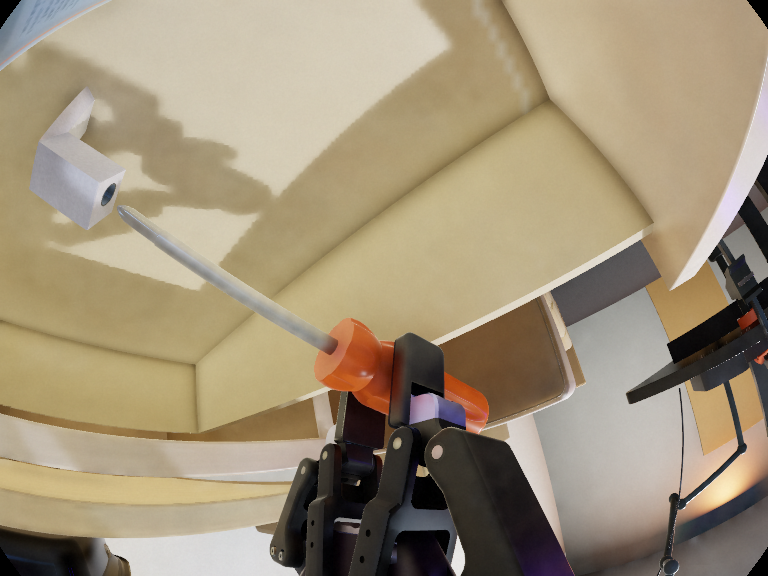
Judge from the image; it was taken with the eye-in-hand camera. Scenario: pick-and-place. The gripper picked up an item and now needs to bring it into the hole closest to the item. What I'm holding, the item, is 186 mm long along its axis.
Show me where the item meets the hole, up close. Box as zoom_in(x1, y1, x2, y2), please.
zoom_in(50, 130, 200, 280)
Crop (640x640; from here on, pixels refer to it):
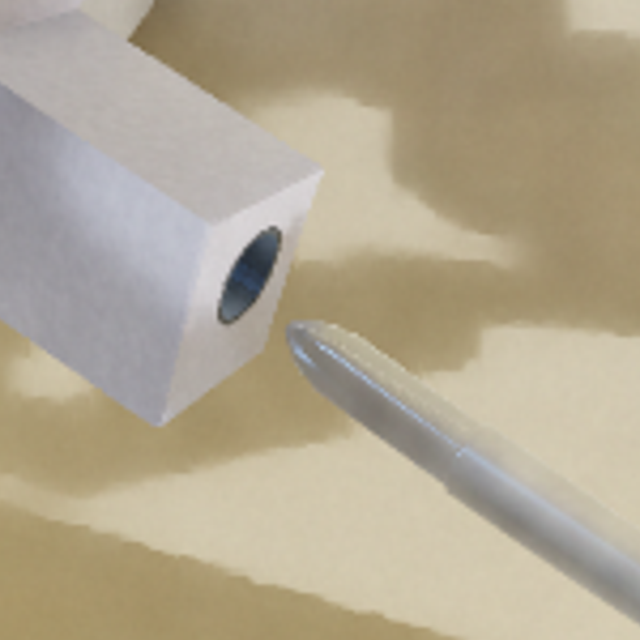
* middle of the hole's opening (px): (249, 276)
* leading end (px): (289, 326)
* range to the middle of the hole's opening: 13.9 cm
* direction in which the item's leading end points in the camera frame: [-0.76, -0.52, -0.39]
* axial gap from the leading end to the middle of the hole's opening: 8.7 mm
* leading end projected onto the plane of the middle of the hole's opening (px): (218, 281)
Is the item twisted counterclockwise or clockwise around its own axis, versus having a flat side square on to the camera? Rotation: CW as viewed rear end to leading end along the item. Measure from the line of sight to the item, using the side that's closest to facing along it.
counterclockwise
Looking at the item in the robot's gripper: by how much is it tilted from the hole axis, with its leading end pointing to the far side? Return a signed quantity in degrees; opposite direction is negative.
4
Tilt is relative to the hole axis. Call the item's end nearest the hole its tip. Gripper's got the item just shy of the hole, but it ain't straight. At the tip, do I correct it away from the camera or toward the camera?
Toward
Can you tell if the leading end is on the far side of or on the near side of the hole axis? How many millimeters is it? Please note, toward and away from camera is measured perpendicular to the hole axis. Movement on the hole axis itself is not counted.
near side, 6.1 mm
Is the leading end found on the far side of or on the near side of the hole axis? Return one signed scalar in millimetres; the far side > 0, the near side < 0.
-6.1
